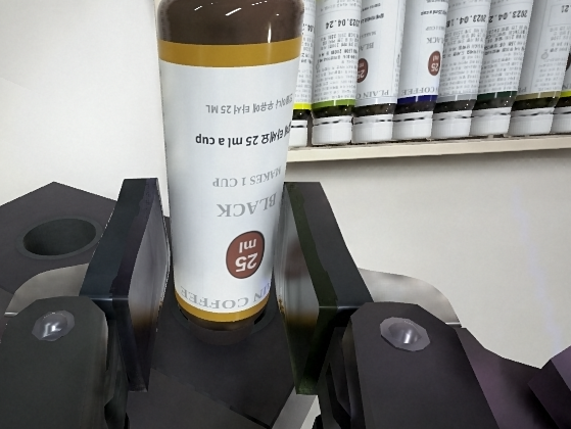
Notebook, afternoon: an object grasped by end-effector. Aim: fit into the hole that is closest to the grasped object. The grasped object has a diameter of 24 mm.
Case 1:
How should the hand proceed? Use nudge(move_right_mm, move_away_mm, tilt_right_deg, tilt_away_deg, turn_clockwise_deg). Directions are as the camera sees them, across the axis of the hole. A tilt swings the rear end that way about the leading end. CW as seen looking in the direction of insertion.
nudge(0.3, 11.9, 1, 1, 0)
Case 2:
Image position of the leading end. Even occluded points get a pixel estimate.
(220, 320)
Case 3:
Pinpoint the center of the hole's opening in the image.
(222, 300)
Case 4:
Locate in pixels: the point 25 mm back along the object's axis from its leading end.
(222, 243)
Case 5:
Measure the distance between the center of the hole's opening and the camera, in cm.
11.8 cm
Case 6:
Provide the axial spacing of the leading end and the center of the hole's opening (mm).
2.7
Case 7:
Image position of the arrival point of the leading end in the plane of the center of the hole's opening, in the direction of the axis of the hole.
(220, 327)
